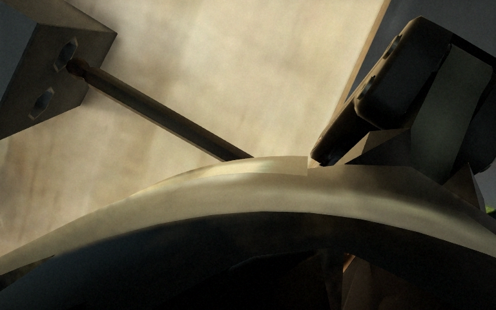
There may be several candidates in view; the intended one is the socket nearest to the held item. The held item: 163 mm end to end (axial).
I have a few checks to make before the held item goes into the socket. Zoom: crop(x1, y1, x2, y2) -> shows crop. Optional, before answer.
crop(20, 10, 140, 130)
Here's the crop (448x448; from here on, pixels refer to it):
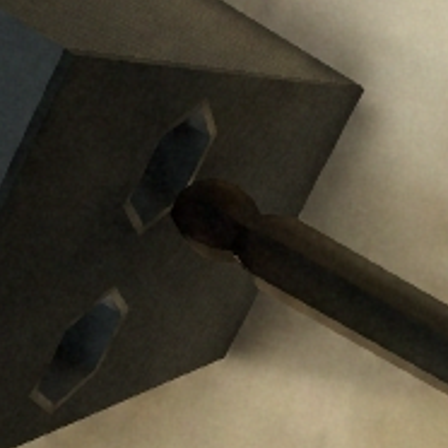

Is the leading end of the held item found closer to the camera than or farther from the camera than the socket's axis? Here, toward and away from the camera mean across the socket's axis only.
farther

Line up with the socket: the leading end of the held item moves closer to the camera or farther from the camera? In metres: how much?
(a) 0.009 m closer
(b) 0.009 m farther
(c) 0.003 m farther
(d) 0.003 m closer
d

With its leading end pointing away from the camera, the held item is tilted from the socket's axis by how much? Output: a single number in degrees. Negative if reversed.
4

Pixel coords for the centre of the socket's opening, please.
(172, 167)

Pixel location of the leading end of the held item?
(186, 201)

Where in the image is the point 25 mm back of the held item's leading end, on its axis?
(389, 319)

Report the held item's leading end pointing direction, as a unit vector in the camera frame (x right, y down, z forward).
[-0.85, -0.50, -0.15]

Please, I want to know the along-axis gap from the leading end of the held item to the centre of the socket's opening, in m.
0.002 m

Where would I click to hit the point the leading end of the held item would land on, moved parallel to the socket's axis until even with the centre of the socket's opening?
(169, 192)

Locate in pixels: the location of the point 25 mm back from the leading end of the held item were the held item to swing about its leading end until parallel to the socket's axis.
(391, 320)
